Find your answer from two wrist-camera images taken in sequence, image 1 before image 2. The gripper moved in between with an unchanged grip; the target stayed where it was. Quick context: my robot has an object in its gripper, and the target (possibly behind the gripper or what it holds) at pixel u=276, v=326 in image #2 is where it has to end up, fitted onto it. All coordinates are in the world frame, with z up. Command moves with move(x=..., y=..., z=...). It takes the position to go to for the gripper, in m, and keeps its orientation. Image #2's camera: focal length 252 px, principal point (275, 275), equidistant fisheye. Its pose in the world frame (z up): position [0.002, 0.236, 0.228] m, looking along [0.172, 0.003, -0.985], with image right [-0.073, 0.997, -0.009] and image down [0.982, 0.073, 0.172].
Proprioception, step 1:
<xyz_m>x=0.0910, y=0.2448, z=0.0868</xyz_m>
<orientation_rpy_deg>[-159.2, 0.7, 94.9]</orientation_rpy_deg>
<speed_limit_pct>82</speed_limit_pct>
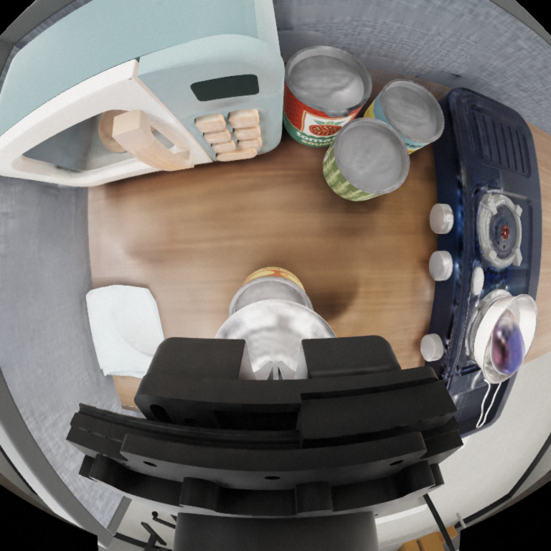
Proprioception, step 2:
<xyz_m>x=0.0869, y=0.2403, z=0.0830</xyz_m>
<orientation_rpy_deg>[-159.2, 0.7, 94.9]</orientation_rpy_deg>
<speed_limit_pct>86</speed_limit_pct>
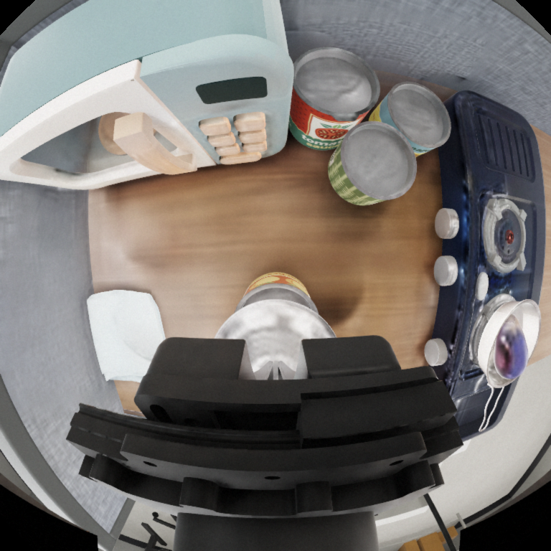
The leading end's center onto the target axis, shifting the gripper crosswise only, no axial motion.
move(x=0.0631, y=0.2383, z=0.0830)

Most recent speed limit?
86%

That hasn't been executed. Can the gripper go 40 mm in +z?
move(x=0.0869, y=0.2403, z=0.1230)
